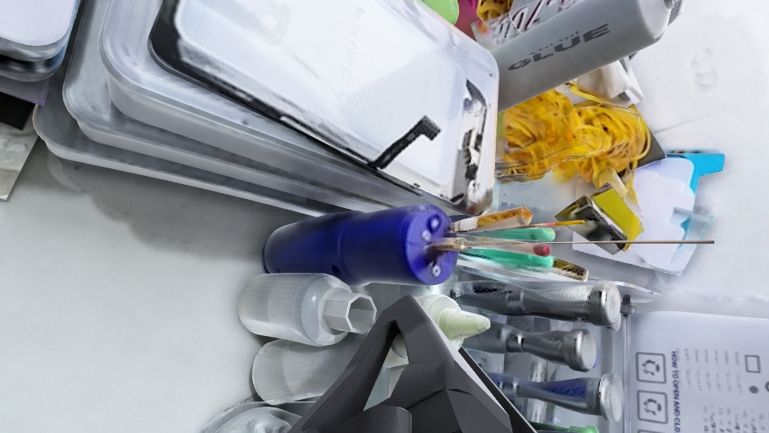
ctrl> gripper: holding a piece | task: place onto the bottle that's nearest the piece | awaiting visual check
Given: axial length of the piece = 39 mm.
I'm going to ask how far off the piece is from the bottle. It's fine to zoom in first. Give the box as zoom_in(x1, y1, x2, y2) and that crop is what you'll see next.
zoom_in(270, 183, 520, 433)
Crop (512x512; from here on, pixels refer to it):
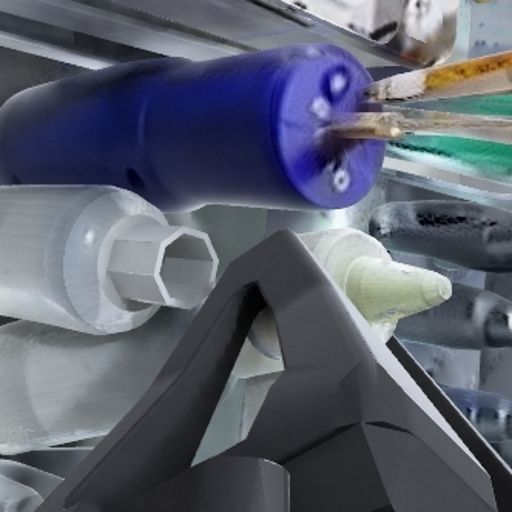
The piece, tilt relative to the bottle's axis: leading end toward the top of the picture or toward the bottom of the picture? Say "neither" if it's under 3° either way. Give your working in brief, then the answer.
Leading end at (279, 298)
30 mm back along its center line: (399, 286)
If it were straight, that would be at (402, 314)
The difference has a component of 27.5 px toward the top of the picture
At about 6.09 px/mm, that's 27.5 / 6.09 = 4.5 mm
Its rear end leans asin(4.5 / 30) = 9° that way, so its leading end points toward the bottom of the picture
Final answer: down
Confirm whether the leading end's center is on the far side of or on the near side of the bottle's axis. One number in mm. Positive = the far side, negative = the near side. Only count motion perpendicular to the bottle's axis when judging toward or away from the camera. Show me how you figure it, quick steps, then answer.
Leading end at (279, 298), bottle at (186, 267)
Gap along the axis ≈ 31.0 mm
Pushed straight on, it lands at (180, 286)
Its miss has a component of 3.8 px to the near side
Scale that way ≈ 3.59 px/mm
Offset = 3.8 / 3.59 = 1.1 mm
Final answer: -1.1
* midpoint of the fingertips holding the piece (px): (304, 289)
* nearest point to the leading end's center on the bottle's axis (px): (285, 277)
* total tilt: 9°
